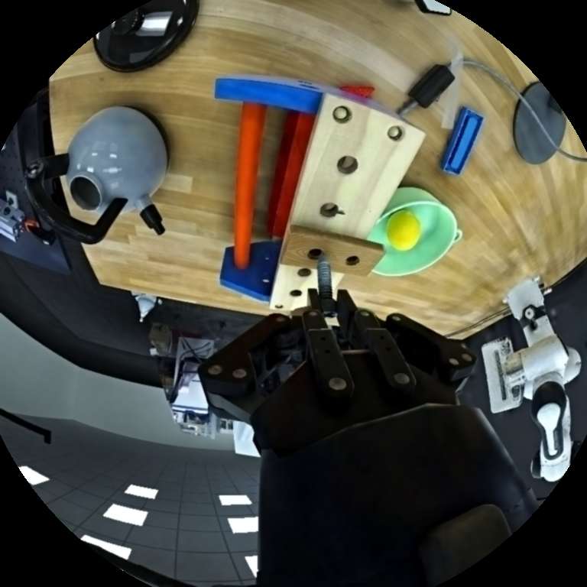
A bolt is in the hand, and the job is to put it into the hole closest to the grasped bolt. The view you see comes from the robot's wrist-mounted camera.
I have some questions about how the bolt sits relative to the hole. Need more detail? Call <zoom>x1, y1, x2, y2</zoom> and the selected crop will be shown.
<zoom>260, 230, 360, 330</zoom>
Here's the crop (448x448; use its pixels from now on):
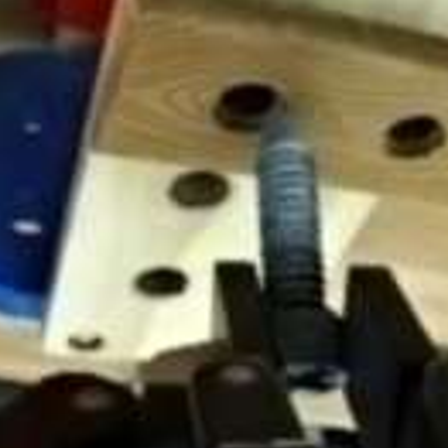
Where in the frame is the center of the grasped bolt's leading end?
(282, 121)
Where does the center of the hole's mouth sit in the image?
(248, 109)
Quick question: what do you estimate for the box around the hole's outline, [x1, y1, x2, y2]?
[213, 85, 282, 131]
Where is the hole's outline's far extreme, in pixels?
(251, 131)
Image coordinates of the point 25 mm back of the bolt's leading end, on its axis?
(290, 237)
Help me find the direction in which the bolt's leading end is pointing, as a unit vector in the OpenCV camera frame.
[0.01, -0.91, 0.42]
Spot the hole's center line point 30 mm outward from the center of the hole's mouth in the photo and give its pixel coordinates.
(264, 239)
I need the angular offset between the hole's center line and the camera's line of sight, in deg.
49
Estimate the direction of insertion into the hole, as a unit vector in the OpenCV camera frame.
[-0.04, -0.85, 0.52]
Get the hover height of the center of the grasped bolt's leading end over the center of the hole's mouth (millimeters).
2.2
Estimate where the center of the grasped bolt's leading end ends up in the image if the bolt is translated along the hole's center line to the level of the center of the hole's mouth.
(281, 113)
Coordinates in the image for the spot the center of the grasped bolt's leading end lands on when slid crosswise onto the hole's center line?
(249, 117)
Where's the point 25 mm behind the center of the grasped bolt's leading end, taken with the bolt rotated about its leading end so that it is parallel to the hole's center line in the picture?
(298, 229)
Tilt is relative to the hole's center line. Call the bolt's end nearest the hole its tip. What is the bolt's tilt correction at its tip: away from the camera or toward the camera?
The tip needs 6° away from the camera.
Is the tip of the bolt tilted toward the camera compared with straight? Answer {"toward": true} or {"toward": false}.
{"toward": true}
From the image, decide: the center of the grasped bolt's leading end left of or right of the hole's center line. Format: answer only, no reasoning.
Right
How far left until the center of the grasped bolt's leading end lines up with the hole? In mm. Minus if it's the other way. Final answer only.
6.2
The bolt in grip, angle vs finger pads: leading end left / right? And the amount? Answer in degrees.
0°
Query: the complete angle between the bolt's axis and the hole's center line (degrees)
7
